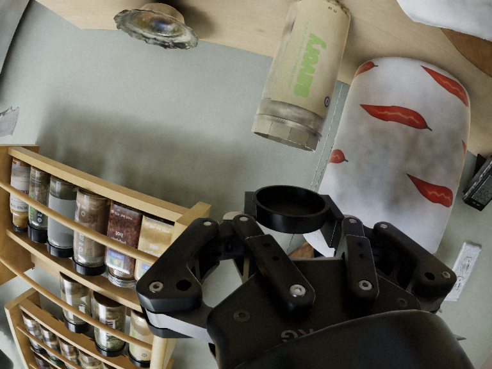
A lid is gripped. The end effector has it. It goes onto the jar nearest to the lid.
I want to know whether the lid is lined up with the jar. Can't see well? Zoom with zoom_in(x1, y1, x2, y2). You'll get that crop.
zoom_in(190, 70, 370, 250)
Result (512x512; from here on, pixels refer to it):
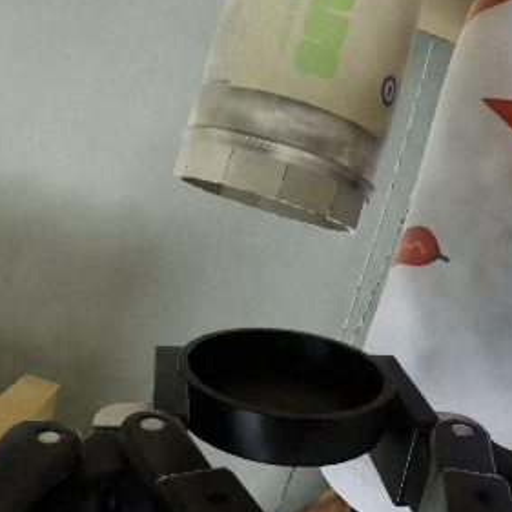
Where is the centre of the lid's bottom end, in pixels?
(286, 366)
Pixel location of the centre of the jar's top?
(265, 204)
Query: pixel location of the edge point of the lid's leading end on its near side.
(282, 416)
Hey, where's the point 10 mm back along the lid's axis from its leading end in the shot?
(281, 405)
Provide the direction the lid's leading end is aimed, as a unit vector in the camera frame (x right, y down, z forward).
[0.06, -0.93, -0.35]
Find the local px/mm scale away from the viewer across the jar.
0.4
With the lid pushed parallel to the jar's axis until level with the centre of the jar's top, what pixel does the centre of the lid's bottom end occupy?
(332, 225)
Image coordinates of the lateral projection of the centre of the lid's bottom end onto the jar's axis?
(221, 344)
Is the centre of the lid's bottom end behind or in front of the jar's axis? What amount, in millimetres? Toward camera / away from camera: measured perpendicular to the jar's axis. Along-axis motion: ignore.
Hard to tell from this view: somewhere between 13.0 mm in front and 6.0 mm behind. I'd look again from closer, or from another side.
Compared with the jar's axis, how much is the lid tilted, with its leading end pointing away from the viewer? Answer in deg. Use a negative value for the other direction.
-15
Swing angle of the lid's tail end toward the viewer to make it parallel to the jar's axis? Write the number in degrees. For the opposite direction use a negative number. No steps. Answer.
15
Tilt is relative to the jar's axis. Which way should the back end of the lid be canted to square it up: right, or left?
It should be canted left.
